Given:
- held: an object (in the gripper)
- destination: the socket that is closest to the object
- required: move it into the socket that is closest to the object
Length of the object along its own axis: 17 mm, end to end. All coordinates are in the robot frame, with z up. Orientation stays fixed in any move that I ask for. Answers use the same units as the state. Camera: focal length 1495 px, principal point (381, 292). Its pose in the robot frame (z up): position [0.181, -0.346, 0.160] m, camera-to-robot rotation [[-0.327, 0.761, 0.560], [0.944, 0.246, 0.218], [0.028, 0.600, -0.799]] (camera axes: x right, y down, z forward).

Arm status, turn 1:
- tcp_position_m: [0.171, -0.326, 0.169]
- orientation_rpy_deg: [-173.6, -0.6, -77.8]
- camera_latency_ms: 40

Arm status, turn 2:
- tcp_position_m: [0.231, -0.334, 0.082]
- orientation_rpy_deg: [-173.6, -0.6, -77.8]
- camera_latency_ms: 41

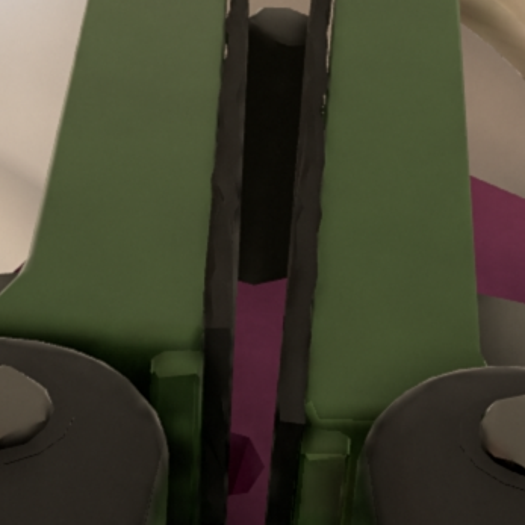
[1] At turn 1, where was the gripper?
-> [0.171, -0.326, 0.169]
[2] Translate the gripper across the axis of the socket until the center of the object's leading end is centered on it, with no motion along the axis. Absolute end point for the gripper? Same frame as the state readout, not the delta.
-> [0.231, -0.334, 0.086]
